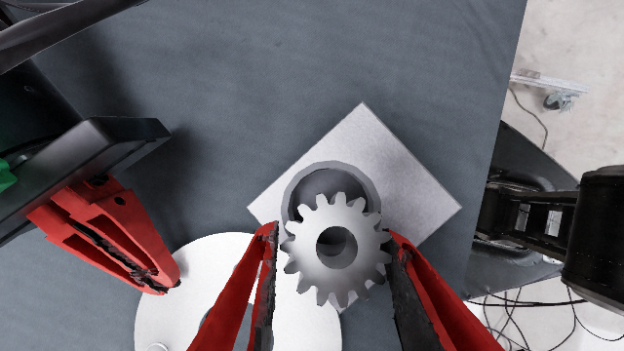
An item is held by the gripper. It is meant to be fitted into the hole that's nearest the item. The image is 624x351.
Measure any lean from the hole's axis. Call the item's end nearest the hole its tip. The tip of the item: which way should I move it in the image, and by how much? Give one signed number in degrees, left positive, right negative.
-4°
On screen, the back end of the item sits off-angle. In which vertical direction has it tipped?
Up
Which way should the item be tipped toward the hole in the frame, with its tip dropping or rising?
rising
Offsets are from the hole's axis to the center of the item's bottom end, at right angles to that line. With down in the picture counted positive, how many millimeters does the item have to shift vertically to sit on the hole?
-13 mm
